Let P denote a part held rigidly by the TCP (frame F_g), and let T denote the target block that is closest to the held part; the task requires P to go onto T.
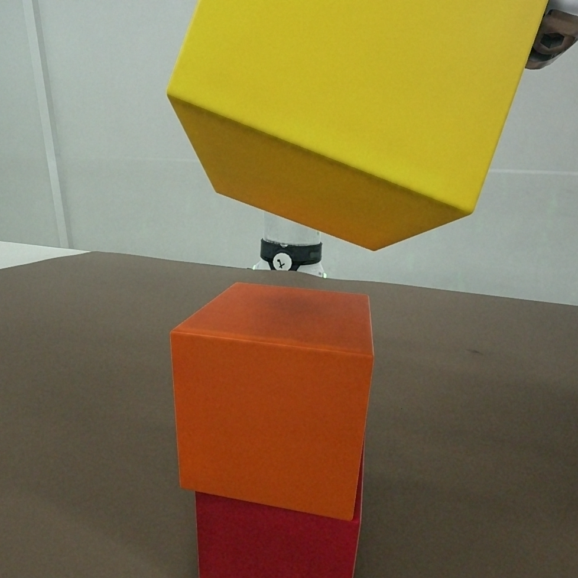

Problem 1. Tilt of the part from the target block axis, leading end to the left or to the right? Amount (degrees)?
left, 16.3 degrees
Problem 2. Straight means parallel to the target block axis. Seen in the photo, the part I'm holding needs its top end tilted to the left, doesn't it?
Yes
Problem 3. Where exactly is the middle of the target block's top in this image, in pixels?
(287, 308)
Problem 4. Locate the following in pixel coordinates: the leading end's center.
(305, 200)
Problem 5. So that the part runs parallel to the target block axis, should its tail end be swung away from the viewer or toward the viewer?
toward
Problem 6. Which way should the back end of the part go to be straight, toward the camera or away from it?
Toward the camera, by 18.2°.
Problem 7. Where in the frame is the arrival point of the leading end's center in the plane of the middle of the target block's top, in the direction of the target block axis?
(297, 337)
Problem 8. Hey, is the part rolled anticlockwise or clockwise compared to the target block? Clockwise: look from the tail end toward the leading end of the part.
anticlockwise
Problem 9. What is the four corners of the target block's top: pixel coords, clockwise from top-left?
(166, 330), (235, 280), (369, 294), (376, 356)
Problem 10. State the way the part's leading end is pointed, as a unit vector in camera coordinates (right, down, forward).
[-0.33, 0.94, 0.00]
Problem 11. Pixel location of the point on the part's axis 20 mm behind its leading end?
(336, 112)
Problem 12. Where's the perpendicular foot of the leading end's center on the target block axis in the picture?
(292, 197)
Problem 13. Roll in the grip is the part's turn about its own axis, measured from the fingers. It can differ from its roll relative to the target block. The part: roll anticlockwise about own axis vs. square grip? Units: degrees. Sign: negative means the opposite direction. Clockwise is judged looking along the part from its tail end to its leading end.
+5.1
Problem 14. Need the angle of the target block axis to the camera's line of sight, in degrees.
70.7 degrees
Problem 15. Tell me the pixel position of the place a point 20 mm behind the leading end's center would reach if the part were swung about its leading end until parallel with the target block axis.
(312, 95)
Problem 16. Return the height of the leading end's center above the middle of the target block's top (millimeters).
31.8 mm
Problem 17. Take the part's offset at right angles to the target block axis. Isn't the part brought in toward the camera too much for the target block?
Yes
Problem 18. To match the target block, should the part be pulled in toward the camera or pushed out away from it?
Pushed out
